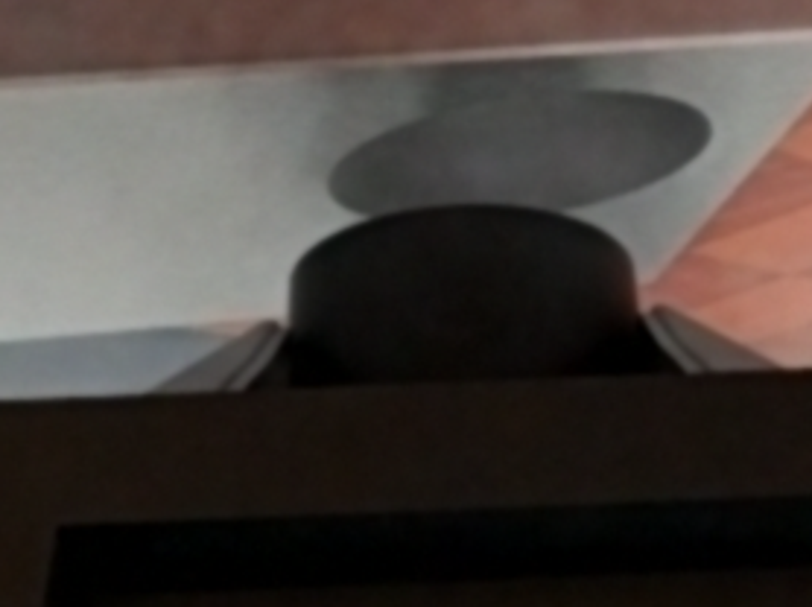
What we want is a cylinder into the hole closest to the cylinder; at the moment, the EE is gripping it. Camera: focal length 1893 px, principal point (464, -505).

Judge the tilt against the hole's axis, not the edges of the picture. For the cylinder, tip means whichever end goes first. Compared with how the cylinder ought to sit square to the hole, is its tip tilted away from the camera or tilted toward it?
Away from the camera
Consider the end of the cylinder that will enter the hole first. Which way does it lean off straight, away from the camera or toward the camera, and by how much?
Away from the camera, 9°
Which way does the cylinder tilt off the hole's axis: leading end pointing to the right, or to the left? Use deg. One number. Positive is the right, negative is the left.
5
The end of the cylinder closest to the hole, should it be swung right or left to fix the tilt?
It should be swung left.
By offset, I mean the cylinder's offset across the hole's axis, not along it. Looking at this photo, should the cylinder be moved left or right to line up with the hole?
It should be moved right.
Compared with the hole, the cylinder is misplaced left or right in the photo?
Left
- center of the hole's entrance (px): (520, 162)
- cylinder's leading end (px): (462, 278)
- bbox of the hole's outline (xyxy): [327, 90, 712, 225]
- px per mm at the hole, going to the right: 11.6
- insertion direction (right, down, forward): [-0.13, -0.79, 0.60]
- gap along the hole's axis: 8.7 mm
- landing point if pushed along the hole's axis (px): (448, 173)
